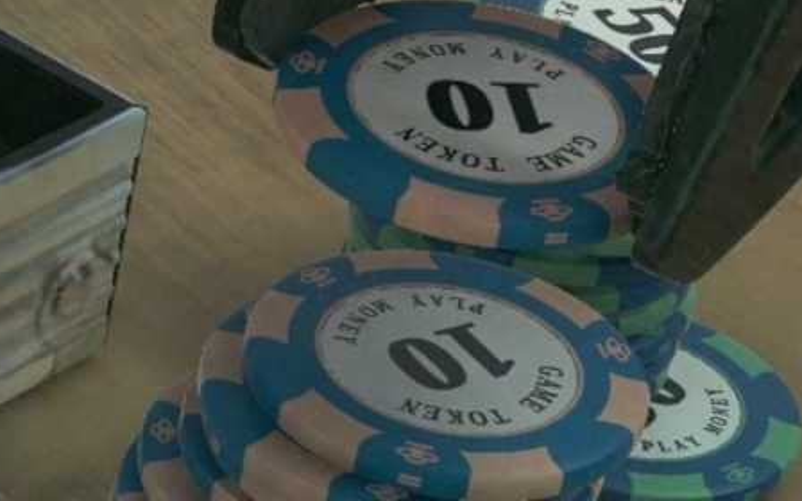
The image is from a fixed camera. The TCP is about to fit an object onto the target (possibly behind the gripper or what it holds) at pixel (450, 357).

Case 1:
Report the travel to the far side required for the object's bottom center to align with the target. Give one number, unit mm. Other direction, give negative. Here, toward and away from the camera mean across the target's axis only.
3
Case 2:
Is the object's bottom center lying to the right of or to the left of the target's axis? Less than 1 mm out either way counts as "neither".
Left
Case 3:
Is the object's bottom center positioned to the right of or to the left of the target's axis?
Left
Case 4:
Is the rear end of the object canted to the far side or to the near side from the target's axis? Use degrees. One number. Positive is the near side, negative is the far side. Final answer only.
1
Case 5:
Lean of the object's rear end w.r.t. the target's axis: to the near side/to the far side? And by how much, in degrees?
Near side, 1 degree
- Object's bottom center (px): (480, 135)
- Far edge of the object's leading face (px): (503, 32)
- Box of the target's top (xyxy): [248, 245, 651, 476]
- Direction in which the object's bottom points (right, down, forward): [-0.18, 0.86, 0.48]
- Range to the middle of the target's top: 53.5 cm
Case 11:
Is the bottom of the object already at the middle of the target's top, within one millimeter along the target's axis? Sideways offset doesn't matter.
No
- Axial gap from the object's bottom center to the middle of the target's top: 27 mm
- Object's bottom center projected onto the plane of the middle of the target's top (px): (428, 372)
